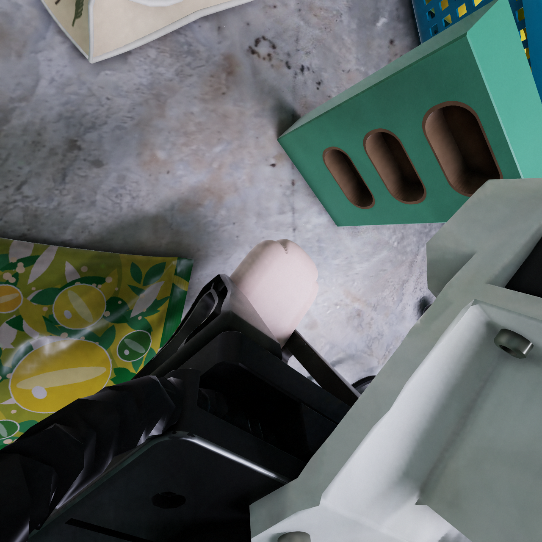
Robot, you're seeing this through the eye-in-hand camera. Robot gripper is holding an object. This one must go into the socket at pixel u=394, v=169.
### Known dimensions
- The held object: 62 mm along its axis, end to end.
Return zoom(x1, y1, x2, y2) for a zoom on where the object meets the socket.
zoom(110, 30, 420, 340)
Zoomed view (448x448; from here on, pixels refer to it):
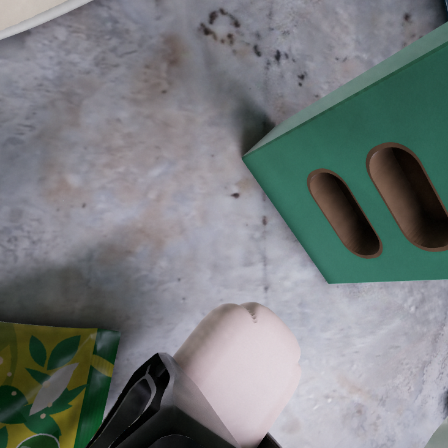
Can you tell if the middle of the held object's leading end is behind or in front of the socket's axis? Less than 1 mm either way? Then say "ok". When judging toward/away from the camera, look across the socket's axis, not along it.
behind
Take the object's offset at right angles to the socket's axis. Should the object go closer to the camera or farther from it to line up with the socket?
Closer
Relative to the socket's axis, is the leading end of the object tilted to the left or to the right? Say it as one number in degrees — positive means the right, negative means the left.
-6
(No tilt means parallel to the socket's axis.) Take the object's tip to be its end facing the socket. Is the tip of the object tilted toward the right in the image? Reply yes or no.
no
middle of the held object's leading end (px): (276, 319)
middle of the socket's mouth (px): (410, 200)
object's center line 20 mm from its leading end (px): (243, 363)
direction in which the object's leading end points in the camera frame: [0.58, -0.77, 0.27]
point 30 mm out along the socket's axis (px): (360, 256)
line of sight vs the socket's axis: 49°
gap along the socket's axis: 61.2 mm
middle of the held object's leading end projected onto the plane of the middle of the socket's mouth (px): (378, 209)
